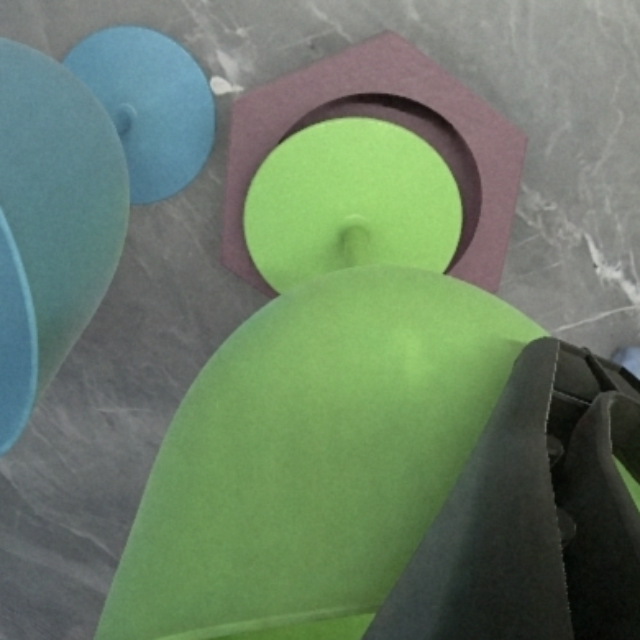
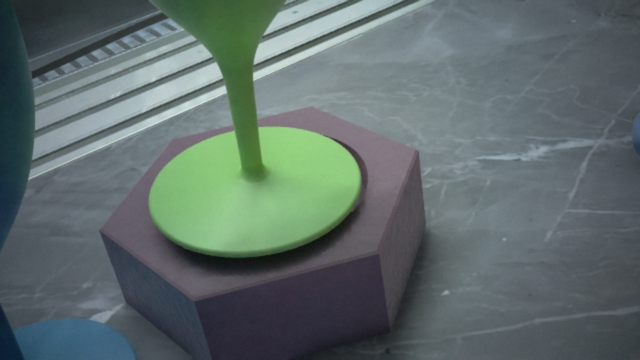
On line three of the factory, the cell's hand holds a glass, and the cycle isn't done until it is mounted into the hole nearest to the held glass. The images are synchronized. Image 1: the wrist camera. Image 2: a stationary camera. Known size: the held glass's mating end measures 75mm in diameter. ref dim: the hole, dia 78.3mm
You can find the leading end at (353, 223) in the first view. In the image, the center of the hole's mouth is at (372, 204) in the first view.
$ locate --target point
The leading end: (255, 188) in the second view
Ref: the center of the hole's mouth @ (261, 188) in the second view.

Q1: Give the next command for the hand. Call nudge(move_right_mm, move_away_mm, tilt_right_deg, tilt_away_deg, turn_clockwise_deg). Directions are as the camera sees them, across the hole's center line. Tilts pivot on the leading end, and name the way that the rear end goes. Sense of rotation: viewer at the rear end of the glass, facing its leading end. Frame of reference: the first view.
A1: nudge(7.4, -4.1, -1, -4, 0)
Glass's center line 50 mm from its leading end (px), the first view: (363, 297)
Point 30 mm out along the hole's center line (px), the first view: (378, 234)
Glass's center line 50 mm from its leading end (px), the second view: (235, 62)
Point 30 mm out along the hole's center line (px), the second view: (245, 117)
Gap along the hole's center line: 5.9 mm
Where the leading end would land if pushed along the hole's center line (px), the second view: (258, 201)
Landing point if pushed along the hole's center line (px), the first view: (353, 218)

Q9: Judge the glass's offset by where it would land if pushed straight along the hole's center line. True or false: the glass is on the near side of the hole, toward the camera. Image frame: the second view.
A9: True
